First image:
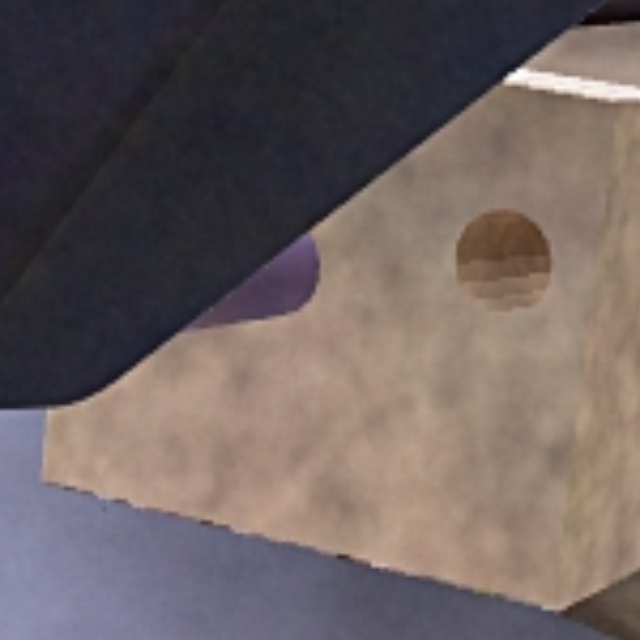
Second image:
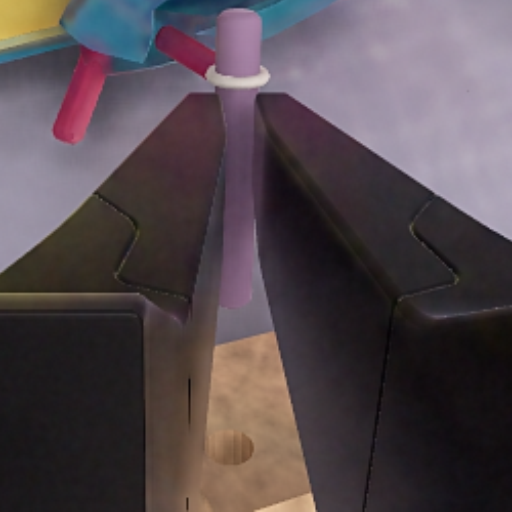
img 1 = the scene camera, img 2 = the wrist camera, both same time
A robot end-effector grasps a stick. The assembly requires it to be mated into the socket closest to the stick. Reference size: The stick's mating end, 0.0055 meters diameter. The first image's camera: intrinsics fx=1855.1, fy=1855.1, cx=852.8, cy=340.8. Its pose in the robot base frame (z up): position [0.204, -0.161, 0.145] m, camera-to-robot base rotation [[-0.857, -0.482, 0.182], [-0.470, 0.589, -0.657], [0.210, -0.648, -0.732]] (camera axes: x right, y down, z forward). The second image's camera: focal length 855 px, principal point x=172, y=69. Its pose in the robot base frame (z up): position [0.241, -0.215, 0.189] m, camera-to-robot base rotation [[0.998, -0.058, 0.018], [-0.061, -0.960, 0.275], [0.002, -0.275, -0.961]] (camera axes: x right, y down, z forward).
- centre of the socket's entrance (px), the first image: x=503, y=262
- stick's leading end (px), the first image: x=284, y=262
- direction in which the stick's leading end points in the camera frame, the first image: [0.33, -0.12, 0.94]
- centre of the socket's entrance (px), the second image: x=229, y=447
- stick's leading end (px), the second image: x=231, y=301
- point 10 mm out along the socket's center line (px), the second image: x=230, y=390
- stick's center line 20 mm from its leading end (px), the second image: x=234, y=164
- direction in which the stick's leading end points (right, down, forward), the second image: [0.00, 0.96, 0.29]
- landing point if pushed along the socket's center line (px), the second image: x=229, y=455
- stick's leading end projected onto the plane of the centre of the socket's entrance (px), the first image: x=515, y=241

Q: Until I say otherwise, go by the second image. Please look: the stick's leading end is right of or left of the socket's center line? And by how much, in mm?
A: 0.0 mm

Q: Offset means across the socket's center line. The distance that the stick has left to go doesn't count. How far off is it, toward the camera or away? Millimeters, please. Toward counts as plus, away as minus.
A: +1.7 mm

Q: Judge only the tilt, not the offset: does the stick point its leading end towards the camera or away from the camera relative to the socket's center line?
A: towards

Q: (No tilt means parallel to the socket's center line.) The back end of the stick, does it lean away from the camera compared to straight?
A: Yes

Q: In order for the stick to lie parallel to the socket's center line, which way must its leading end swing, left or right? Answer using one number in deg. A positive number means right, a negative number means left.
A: 1
